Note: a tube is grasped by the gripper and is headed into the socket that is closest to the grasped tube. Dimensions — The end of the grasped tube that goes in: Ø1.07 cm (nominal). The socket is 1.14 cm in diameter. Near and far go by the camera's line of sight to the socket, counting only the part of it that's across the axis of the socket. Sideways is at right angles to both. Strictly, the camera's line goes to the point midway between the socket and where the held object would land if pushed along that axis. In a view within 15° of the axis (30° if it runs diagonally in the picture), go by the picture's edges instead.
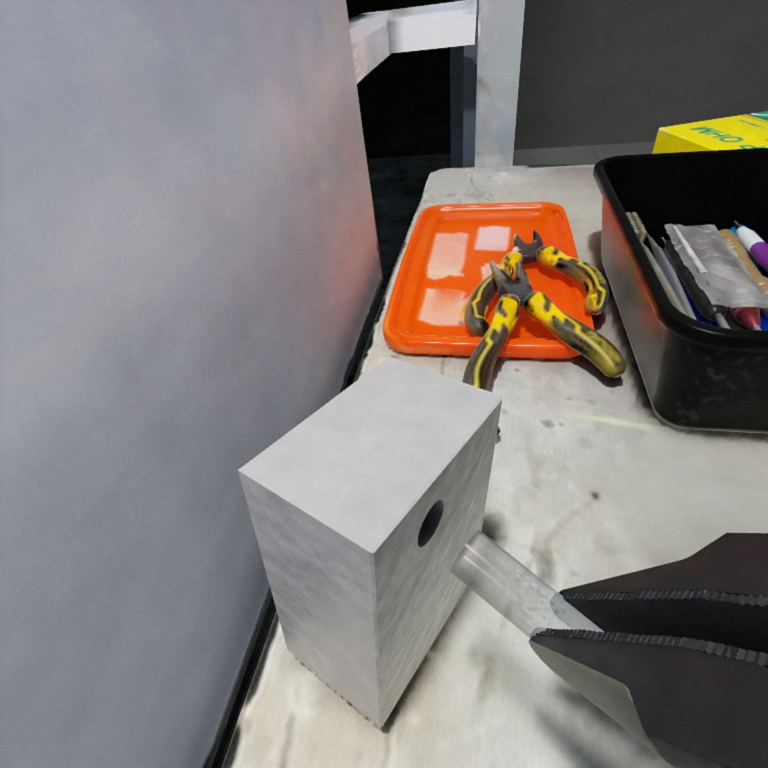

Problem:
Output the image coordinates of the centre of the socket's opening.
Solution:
(431, 523)
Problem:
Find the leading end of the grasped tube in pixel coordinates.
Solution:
(465, 550)
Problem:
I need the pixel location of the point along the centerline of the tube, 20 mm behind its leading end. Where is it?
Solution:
(548, 618)
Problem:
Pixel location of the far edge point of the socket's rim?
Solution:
(437, 527)
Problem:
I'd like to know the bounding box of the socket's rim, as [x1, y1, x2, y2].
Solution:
[417, 499, 443, 547]
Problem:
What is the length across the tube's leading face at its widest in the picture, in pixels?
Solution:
51 px
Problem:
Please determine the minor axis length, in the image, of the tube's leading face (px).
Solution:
6 px
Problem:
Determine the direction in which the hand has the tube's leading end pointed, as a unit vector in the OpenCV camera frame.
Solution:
[-0.74, -0.51, 0.43]
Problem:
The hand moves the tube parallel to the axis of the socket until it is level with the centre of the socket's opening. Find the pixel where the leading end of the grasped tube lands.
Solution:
(427, 529)
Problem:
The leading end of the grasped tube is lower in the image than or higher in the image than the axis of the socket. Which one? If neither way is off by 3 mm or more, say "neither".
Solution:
neither
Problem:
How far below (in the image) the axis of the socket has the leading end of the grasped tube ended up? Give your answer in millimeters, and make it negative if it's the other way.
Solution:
1.7
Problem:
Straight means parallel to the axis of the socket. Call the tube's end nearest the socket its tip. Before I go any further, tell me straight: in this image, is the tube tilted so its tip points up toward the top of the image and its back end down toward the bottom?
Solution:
Yes
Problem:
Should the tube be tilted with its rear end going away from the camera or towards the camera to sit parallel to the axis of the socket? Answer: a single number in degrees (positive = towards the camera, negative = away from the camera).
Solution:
6
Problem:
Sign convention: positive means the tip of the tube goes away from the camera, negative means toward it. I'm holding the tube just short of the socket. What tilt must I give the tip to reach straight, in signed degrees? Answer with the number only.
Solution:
6
